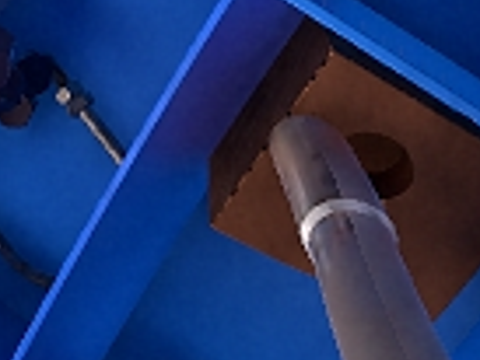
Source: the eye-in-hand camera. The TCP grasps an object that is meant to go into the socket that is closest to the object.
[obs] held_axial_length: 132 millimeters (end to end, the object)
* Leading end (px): [308, 144]
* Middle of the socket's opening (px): [372, 166]
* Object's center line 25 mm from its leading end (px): [327, 192]
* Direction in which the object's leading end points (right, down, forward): [-0.24, -0.37, 0.90]
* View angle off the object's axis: 26 degrees
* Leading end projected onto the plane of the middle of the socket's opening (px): [305, 132]
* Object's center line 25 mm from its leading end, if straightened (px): [321, 195]

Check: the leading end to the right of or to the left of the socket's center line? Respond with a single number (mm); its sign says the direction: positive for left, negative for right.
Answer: +13.8

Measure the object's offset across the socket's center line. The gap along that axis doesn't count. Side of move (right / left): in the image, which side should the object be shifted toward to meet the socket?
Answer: Right

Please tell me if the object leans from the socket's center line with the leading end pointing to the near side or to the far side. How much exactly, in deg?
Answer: 1 degree to the far side

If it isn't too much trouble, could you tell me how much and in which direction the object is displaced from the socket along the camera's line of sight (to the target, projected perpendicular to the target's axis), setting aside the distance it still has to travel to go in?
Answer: 15.3 mm toward the camera

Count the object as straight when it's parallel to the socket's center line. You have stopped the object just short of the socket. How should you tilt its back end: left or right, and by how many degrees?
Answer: Left, 4°

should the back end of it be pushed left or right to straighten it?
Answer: left
